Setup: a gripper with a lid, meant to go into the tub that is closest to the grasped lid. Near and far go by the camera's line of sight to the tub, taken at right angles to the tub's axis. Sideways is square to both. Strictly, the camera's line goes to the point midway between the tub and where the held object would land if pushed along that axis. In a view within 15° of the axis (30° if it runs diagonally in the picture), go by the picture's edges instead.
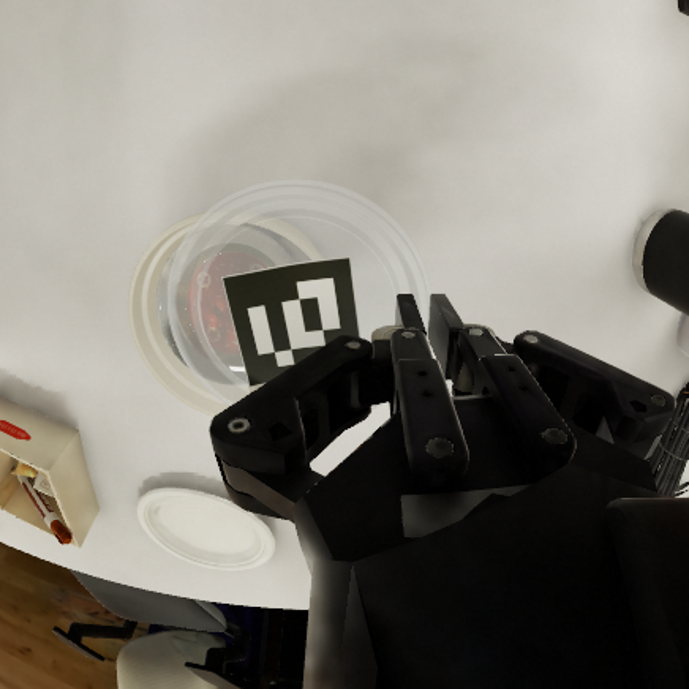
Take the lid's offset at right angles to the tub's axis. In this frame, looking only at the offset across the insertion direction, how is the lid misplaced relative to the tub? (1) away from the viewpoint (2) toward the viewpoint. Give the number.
2
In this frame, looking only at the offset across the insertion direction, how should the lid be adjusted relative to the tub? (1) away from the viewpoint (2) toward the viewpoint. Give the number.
1
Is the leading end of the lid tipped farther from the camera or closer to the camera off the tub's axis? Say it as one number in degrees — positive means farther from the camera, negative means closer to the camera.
0.6
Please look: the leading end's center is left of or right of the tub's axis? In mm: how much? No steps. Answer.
Right, 25.5 mm
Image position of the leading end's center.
[297, 313]
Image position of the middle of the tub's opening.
[230, 330]
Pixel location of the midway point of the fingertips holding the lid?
[419, 314]
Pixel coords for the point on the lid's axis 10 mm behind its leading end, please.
[294, 322]
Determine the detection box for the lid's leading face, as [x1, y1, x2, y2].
[189, 198, 410, 406]
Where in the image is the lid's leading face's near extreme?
[349, 210]
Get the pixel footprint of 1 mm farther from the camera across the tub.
1.8
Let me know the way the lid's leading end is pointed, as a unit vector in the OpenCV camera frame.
[-0.04, -0.38, 0.92]
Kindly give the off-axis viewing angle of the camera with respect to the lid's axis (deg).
23.8°
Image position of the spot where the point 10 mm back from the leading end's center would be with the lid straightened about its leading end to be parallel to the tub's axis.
[294, 323]
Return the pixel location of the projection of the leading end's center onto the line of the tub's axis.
[228, 334]
